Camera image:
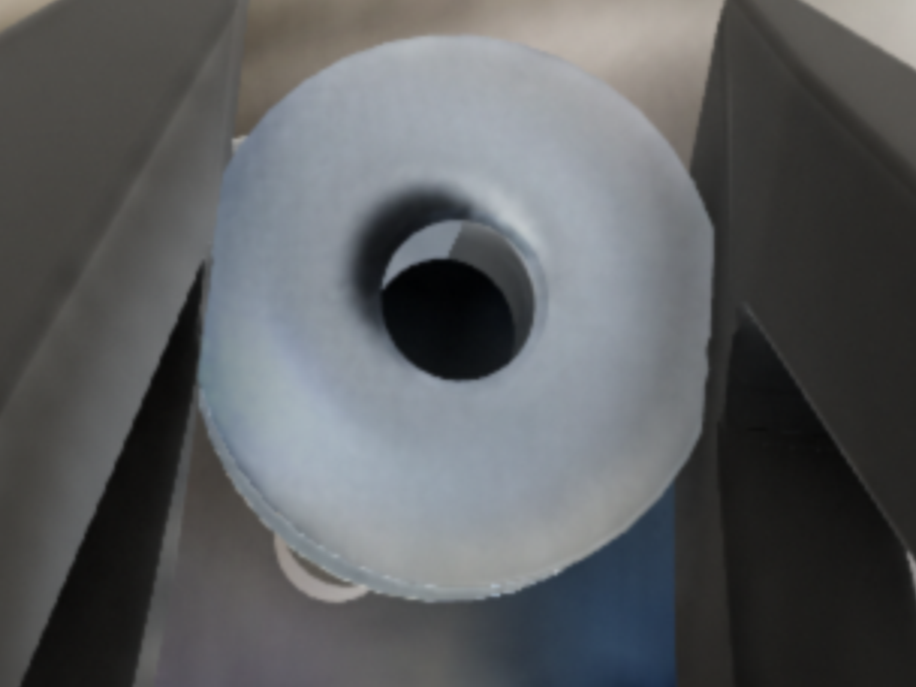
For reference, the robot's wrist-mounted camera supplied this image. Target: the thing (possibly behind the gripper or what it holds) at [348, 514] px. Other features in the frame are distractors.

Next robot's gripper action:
Move the held object 3.7 mm to the left and 7.0 mm toward the bottom of the picture. Then slide it straight on.
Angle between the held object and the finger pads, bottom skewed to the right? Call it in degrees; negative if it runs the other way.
0
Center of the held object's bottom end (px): [442, 332]
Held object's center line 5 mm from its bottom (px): [452, 313]
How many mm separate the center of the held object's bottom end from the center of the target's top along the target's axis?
Can't tell exactly from nearly end-on: about 0 to 9 mm. A side view would help.
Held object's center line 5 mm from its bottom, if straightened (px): [452, 314]
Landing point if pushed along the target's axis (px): [437, 341]
